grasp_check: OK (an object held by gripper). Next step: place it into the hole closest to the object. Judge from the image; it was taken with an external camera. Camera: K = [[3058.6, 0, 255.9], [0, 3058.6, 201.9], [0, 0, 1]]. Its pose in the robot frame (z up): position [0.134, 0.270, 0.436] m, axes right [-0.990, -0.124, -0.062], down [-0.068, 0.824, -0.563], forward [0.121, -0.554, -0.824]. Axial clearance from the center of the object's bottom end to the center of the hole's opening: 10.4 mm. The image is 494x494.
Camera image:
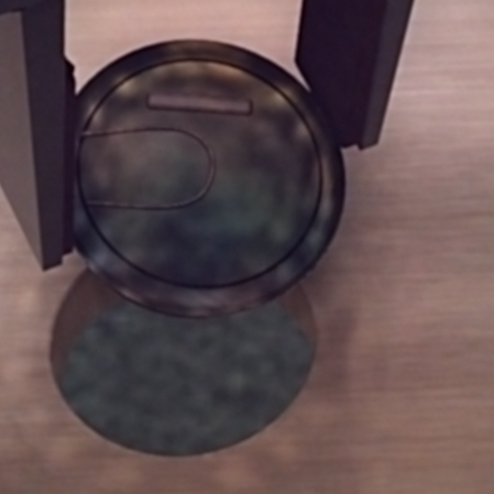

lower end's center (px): (189, 201)
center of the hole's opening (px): (182, 339)
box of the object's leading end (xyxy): [65, 86, 312, 319]
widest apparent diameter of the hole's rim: 266 px
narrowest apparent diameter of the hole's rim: 224 px
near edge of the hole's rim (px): (199, 454)
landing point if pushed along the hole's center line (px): (194, 235)
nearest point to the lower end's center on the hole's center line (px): (177, 306)

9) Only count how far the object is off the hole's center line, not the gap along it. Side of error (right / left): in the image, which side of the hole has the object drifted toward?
Right

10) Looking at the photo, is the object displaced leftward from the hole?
No

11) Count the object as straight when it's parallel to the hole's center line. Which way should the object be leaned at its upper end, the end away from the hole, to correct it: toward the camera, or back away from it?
Back away from it

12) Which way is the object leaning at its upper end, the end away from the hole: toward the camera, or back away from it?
Toward the camera

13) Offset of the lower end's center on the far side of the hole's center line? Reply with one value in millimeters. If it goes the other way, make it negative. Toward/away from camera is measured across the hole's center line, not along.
21

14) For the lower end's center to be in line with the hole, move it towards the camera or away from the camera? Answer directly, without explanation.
towards

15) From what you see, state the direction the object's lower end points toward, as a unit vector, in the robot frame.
[0.22, -0.20, -0.96]

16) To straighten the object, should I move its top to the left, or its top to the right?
Top to the left

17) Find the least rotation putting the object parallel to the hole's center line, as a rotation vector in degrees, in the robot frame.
[11, 13, 0]

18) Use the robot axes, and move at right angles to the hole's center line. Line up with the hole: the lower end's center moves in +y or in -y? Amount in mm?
+y, 21 mm

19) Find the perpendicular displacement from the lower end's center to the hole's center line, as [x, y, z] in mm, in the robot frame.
[-0.8, 21.1, 0.0]
